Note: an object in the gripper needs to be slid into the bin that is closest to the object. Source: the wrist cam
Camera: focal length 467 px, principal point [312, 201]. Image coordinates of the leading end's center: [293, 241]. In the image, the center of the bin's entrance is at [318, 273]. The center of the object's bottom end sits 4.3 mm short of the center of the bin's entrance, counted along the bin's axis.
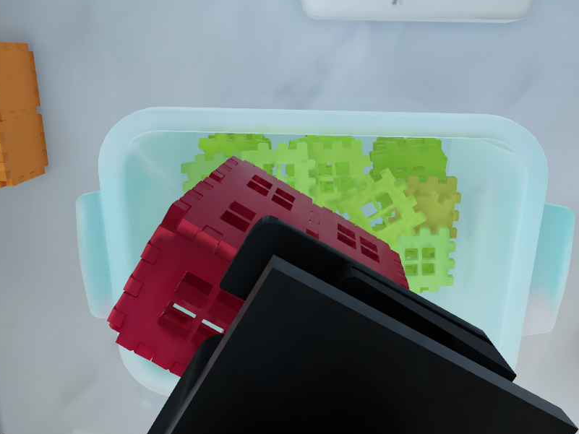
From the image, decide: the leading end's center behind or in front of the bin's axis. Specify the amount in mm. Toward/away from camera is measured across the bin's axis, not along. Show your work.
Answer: Leading end at [293, 241], bin at [318, 273]
Gap along the axis ≈ 4.3 mm
Pushed straight in, it lands at [293, 238]
Its miss has a component of 31.5 px toward the viewer
Scale that way ≈ 1.65 px/mm
Offset = 31.5 / 1.65 = 19.1 mm
Answer: In front, 19.1 mm
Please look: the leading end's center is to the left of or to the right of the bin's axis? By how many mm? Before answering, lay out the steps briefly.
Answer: Leading end at [293, 241], bin at [318, 273]
Gap along the axis ≈ 4.3 mm
Pushed straight in, it lands at [293, 238]
Its miss has a component of 28.1 px to the left
Scale that way ≈ 1.79 px/mm
Offset = 28.1 / 1.79 = 15.7 mm
Answer: Left, 15.7 mm
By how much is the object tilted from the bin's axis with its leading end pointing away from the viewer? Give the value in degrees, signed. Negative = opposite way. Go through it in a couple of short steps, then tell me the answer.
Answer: If it were straight, the object would be seen about 22° from end-on
It's seen about 22° from end-on
Its rear end leans 22 - 22 = 0°
Answer: 0
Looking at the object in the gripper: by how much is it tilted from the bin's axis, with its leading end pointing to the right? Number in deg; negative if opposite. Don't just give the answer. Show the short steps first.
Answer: Leading end at [293, 241]
10 mm back along its center line: [291, 248]
If it were straight, that would be at [291, 248]
The difference has a component of 0.5 px to the left
At about 1.91 px/mm, that's 0.5 / 1.91 = 0.3 mm
Its rear end leans asin(0.3 / 10) = 2° that way, so its leading end points to the right
Answer: 2
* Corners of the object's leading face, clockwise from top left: [235, 153], [397, 249], [345, 322], [190, 234]
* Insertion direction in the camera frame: [0.03, -0.29, 0.96]
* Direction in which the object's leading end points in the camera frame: [0.06, -0.27, 0.96]
